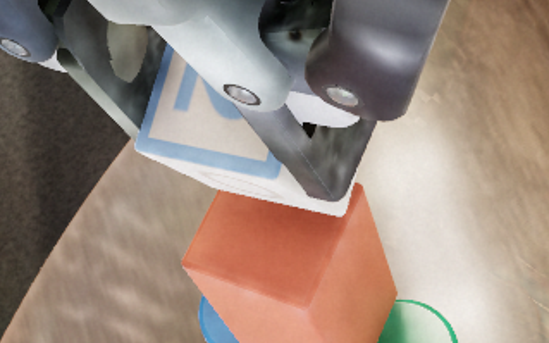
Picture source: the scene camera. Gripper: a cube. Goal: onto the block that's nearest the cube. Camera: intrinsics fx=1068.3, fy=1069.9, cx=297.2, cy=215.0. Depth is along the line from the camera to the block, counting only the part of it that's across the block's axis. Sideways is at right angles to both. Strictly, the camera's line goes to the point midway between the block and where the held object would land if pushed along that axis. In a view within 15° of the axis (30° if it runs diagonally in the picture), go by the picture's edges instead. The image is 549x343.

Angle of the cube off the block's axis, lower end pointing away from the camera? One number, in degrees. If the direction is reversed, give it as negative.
+7

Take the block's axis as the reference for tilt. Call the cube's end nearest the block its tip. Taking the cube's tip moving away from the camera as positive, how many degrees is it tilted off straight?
7°

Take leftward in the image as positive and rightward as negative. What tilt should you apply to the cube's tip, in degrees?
17°

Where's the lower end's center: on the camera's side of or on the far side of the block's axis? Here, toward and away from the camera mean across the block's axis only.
Far side

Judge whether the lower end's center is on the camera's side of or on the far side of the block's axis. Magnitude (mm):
Far side, 9 mm

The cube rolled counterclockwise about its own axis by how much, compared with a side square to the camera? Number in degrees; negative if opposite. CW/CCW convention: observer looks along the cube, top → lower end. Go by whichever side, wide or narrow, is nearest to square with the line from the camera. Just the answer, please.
+20

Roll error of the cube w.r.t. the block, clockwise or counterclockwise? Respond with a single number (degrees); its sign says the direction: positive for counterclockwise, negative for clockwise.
+3

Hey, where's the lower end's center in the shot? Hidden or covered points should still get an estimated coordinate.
[298, 130]

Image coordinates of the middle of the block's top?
[270, 223]

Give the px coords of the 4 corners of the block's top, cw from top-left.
[239, 143], [365, 182], [305, 310], [177, 263]

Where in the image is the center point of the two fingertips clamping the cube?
[264, 134]

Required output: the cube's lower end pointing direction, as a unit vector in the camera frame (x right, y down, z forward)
[0.42, 0.21, 0.88]

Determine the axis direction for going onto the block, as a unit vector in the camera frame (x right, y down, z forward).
[0.21, 0.44, 0.87]

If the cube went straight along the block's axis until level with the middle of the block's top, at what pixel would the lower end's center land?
[311, 161]
